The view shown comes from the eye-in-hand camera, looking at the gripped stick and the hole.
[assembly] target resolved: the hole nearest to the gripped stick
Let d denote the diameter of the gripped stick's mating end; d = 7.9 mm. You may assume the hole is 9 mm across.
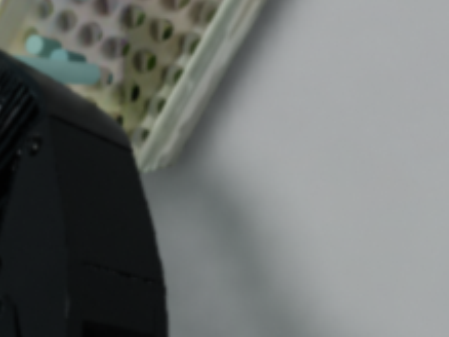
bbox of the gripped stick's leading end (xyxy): [82, 63, 100, 84]
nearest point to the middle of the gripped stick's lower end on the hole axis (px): [82, 72]
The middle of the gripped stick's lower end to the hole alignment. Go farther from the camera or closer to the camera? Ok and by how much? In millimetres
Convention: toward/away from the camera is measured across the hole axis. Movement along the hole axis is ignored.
3.6 mm farther
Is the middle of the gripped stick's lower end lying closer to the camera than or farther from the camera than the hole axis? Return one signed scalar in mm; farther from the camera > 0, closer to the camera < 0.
-3.6
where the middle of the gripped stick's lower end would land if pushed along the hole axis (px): [110, 78]
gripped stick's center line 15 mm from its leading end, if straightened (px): [76, 70]
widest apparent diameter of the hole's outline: 22 px
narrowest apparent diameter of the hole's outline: 21 px
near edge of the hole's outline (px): [112, 79]
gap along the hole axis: 22.1 mm
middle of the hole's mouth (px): [102, 77]
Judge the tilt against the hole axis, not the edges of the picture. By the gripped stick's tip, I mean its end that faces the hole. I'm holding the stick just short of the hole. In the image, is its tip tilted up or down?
Up
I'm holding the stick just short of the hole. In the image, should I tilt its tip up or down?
Down
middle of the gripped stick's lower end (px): [91, 74]
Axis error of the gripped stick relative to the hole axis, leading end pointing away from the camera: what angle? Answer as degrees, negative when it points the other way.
-12
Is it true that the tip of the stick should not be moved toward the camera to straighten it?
Yes
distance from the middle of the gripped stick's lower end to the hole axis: 3.6 mm
